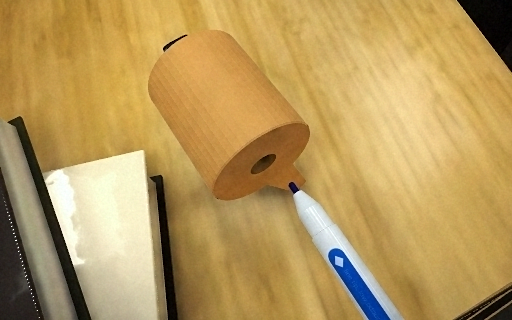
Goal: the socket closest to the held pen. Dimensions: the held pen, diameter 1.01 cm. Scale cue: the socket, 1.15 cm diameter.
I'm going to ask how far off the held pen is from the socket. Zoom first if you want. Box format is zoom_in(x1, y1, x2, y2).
zoom_in(200, 120, 360, 280)
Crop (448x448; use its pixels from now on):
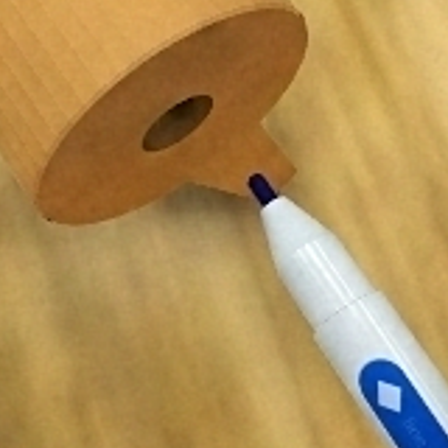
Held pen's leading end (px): (252, 176)
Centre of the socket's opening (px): (177, 123)
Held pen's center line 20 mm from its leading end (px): (338, 301)
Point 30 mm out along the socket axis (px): (311, 303)
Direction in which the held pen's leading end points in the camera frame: [-0.49, -0.75, 0.44]
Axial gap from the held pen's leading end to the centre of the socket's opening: 11.7 mm
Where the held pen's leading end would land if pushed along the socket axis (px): (202, 110)

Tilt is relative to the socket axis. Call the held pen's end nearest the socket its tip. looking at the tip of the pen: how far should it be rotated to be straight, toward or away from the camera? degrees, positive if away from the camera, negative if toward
-3°

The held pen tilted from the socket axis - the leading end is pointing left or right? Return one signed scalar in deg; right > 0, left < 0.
+3

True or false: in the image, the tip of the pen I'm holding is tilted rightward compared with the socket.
True

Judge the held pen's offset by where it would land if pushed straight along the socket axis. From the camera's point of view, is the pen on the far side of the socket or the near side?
The far side

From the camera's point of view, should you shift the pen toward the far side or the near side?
The near side
